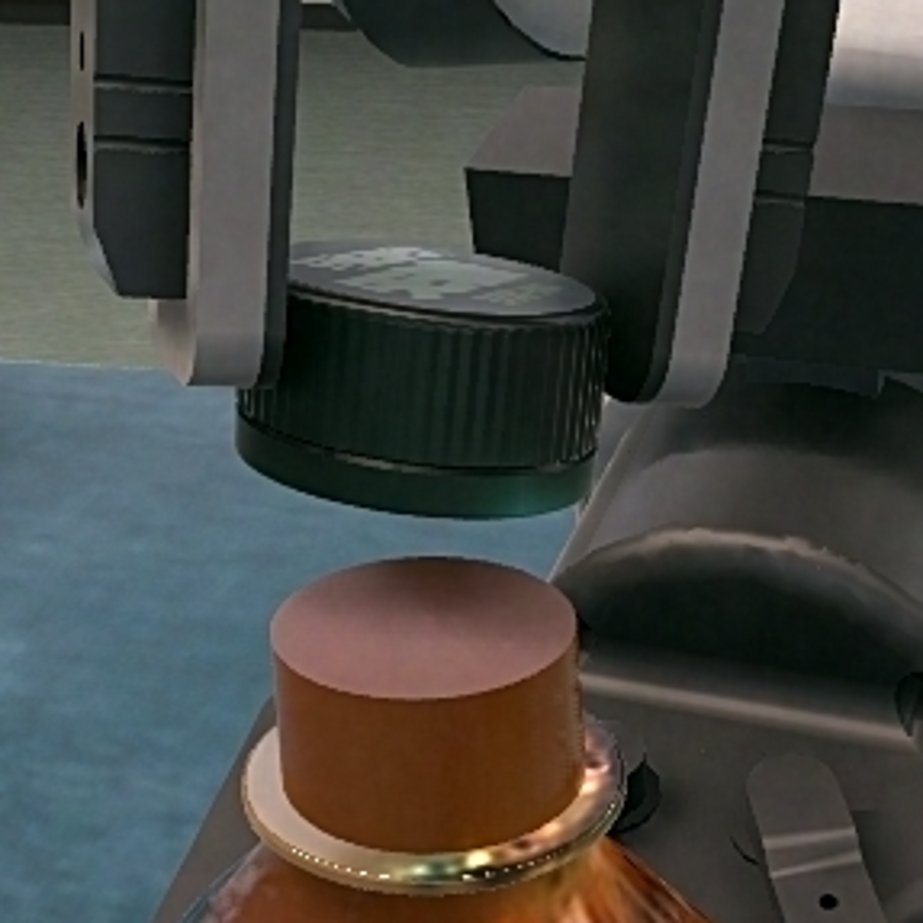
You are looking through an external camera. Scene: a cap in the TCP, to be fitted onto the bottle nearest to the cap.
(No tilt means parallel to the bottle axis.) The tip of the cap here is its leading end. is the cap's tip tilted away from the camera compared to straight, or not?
no
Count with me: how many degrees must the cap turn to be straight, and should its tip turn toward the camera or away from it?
6 degrees, away from the camera.
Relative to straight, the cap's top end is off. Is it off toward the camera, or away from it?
away
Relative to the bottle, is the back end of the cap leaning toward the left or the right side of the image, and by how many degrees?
Toward the right side, 8 degrees
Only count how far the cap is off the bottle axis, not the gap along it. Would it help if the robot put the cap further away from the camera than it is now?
No
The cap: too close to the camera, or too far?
Too far
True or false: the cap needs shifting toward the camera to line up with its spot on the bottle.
True
